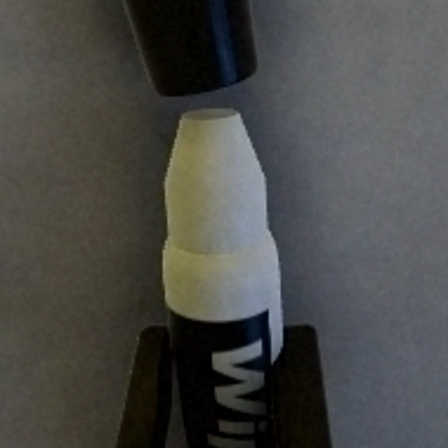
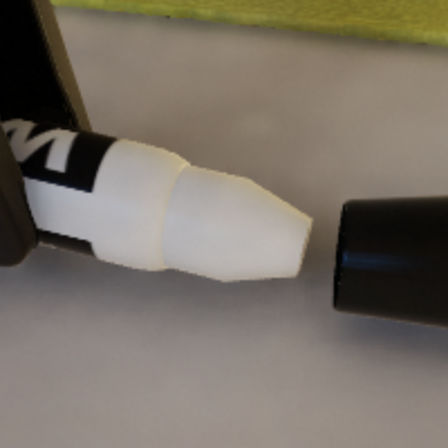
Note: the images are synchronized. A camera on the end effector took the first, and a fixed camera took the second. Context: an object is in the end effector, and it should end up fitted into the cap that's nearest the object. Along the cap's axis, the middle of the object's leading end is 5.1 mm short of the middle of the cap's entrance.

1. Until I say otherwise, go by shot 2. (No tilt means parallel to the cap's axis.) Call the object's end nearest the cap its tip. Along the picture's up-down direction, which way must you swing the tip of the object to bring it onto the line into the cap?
Upward

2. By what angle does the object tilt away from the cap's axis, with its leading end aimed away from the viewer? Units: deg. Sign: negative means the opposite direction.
-4

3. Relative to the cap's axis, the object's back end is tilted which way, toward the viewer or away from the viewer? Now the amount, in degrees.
Away, 4°

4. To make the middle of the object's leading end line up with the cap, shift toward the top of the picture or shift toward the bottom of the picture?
Down

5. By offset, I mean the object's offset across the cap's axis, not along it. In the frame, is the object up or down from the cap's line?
It's up from the line in the frame.
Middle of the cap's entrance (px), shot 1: (205, 77)
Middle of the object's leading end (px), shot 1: (210, 113)
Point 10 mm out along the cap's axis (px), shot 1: (221, 142)
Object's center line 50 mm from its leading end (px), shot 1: (230, 402)
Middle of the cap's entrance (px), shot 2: (341, 256)
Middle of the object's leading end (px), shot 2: (304, 247)
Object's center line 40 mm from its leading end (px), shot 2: (43, 184)
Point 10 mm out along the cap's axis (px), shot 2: (269, 252)
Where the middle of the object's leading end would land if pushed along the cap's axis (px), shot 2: (341, 250)
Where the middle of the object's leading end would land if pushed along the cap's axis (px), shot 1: (201, 79)
